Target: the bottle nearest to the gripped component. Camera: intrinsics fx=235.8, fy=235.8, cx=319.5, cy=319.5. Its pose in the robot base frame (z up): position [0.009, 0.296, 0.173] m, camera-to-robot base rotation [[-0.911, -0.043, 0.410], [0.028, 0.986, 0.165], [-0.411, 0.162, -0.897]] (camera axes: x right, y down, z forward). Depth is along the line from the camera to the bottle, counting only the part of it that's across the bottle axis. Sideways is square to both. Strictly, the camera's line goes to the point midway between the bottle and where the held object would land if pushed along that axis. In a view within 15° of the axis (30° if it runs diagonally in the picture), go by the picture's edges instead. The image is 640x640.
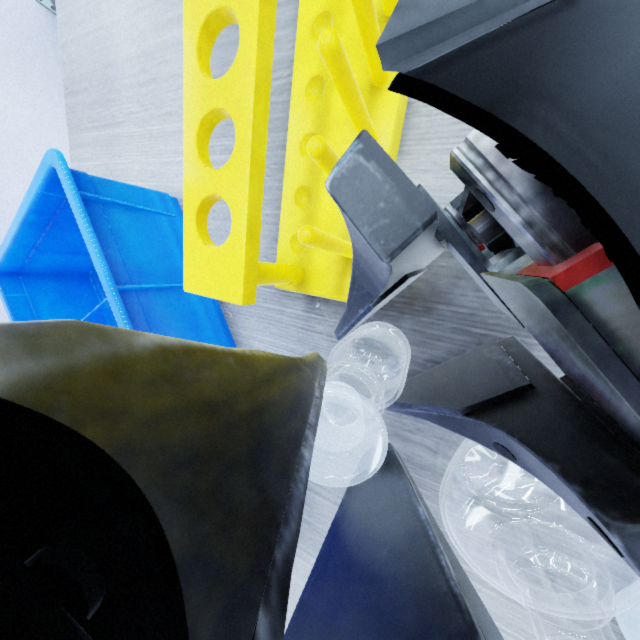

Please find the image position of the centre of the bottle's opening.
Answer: (346, 399)
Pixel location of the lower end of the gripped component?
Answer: (336, 404)
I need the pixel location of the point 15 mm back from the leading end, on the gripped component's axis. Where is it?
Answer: (332, 426)
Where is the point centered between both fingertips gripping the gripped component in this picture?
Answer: (327, 424)
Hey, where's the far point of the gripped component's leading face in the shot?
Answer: (324, 422)
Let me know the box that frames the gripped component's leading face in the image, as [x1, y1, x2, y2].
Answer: [312, 380, 362, 426]
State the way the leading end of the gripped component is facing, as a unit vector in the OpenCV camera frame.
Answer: [0.19, -0.20, 0.96]
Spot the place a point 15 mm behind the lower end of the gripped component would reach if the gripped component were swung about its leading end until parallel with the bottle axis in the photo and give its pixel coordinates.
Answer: (322, 423)
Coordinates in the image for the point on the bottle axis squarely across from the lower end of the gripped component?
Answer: (341, 406)
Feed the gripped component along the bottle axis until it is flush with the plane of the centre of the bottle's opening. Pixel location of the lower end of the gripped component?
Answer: (341, 397)
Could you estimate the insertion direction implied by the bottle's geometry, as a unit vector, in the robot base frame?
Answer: [0.00, 0.00, -1.00]
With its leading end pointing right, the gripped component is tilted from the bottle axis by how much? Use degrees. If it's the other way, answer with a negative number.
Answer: -12
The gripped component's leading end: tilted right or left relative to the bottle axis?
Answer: Left
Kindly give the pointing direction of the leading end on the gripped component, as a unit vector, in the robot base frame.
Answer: [0.23, -0.03, -0.97]
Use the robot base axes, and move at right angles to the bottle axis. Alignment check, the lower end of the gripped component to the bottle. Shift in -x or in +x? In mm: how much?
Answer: 2.1 mm -x
